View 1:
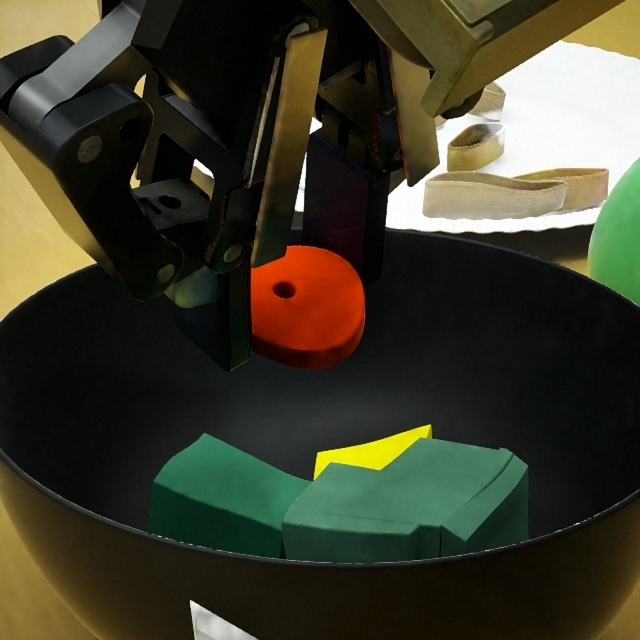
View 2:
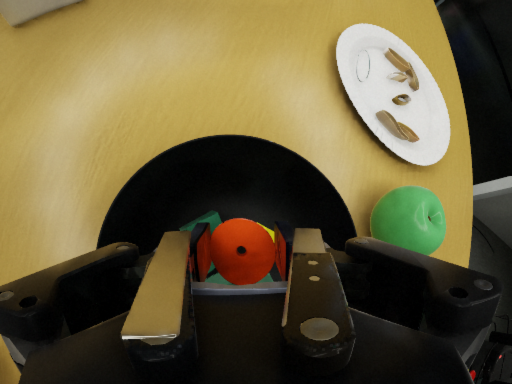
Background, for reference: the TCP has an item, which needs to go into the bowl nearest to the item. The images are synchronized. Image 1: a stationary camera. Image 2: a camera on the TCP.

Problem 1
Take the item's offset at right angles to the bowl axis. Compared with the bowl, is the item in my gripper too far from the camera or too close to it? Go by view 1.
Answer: It's too far from the camera.
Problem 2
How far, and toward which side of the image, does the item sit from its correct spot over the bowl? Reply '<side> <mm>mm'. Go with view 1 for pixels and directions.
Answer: left 9.3mm
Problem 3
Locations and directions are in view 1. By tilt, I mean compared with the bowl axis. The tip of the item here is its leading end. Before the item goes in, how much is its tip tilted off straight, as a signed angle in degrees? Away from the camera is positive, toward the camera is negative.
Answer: +20°
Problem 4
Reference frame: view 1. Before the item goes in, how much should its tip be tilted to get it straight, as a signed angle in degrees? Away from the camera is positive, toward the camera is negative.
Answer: -20°
